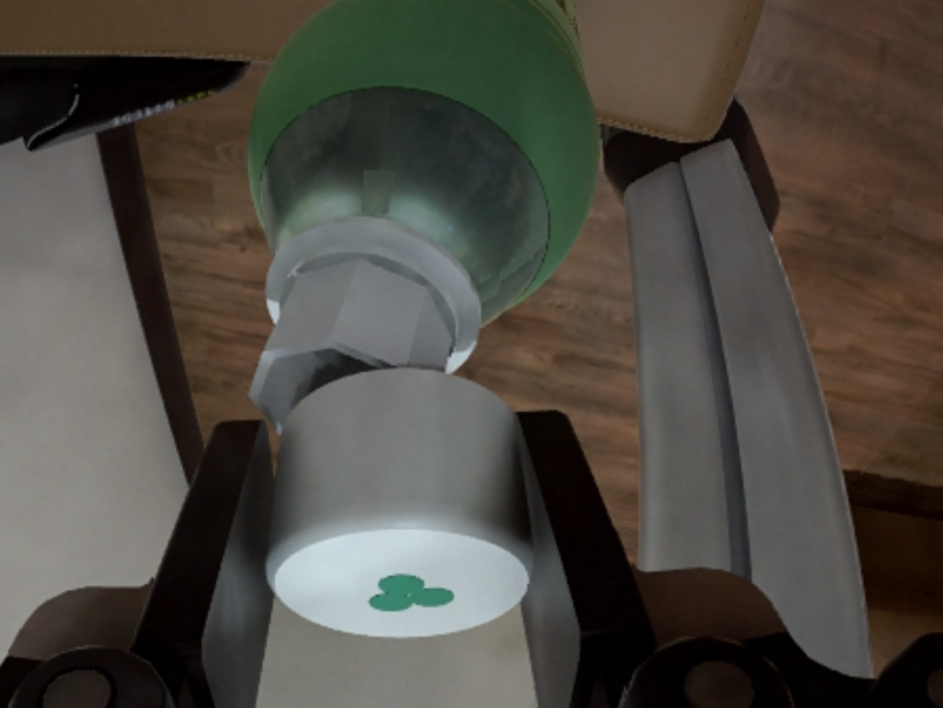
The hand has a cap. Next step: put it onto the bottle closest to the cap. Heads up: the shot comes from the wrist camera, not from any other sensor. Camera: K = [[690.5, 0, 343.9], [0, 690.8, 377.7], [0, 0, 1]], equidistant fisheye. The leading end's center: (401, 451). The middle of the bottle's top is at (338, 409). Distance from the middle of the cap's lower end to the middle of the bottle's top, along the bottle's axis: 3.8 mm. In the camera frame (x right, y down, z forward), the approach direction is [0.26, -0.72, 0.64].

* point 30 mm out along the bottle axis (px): (263, 623)
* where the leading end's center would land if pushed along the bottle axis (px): (407, 428)
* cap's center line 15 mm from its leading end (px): (401, 559)
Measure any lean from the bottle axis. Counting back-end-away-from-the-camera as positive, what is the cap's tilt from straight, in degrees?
-3 degrees
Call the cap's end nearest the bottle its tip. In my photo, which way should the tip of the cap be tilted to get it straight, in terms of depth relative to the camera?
Toward the camera
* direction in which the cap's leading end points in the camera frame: [0.04, -0.73, 0.68]
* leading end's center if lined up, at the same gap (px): (330, 432)
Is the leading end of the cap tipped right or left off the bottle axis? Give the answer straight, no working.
left
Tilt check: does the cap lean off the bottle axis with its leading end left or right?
left
